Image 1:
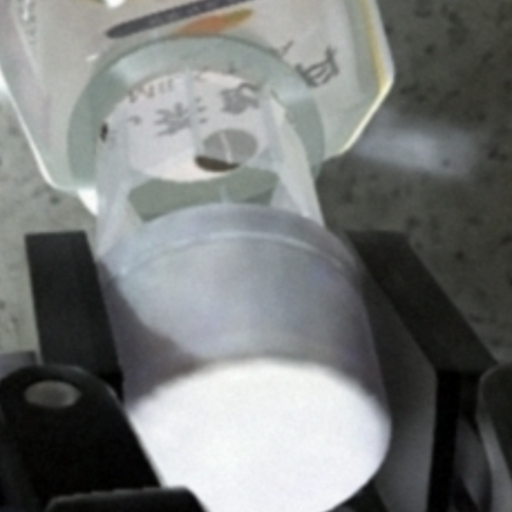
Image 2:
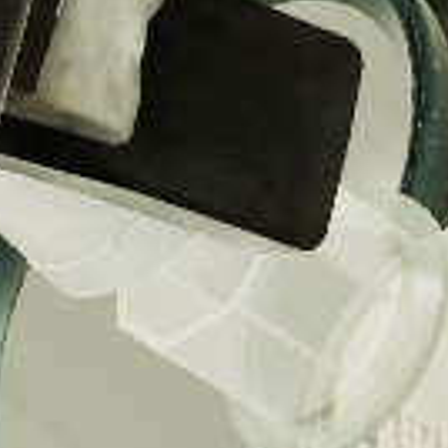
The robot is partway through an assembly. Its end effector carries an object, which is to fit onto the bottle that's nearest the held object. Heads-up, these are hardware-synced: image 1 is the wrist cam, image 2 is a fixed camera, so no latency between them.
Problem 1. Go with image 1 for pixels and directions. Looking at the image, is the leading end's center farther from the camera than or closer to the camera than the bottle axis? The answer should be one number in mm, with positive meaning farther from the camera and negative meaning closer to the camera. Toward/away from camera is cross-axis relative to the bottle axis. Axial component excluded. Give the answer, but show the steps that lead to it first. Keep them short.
Image 1: leading end at (218, 295), bottle at (209, 241)
Image 2: leading end at (166, 179), bottle at (199, 235)
Let g be the gap along the axis, d the offset away from image 1's camera, and s the offset to the right in image 1
s ≈ 0.1 mm
In image 1 it looks 6.4 mm out along the axis: 0.59 g + 0.81 d = 6.4
In image 2 it looks 6.1 mm out along the axis: 0.85 g + 0.25 d + 0.47 s = 6.1
Solving: g = 6.1 mm, d = 3.5 mm
So: 3.5

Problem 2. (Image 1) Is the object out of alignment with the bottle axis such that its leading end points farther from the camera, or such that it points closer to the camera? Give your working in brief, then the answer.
If it were straight, the object would be seen about 38° from end-on
It's seen about 50° from end-on
Its back end leans 50 - 38 = 12° farther from the camera, so its leading end points closer to the camera
So: Closer

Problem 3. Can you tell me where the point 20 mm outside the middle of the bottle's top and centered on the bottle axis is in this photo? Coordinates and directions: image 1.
(226, 351)

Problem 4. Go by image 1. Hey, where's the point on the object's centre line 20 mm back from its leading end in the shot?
(243, 442)

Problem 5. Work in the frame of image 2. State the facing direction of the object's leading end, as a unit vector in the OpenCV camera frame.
[0.62, 0.69, 0.37]

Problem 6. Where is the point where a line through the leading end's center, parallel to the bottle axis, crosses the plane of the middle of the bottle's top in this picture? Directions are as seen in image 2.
(207, 207)

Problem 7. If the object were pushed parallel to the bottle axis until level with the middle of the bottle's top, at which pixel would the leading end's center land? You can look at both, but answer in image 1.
(214, 263)

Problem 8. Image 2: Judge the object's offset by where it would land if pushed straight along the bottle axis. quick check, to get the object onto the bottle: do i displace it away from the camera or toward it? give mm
toward the camera, 1.7 mm

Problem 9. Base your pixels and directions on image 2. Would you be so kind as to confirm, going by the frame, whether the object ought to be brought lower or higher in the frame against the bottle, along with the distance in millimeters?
Lower, 2.9 mm
